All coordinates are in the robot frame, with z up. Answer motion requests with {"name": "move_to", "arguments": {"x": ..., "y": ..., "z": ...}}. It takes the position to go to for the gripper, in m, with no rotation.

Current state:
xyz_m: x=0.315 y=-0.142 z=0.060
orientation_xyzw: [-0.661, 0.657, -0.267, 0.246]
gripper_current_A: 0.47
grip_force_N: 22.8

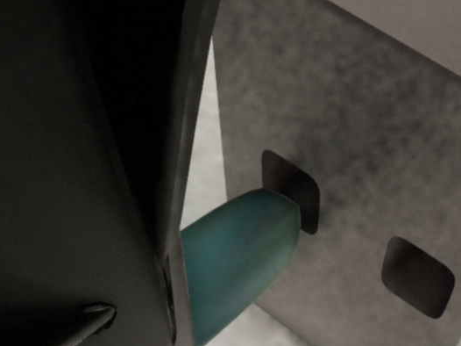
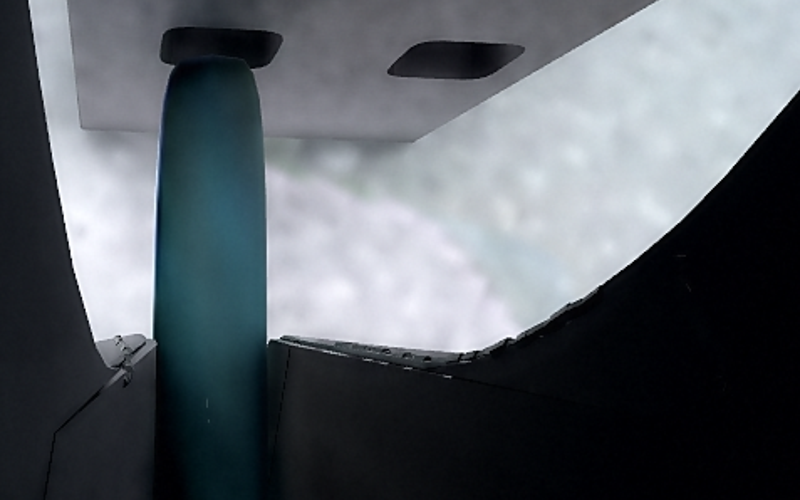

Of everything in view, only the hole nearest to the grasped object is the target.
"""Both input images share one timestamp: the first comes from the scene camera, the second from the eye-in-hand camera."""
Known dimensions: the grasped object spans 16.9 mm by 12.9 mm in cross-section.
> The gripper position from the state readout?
x=0.315 y=-0.142 z=0.060
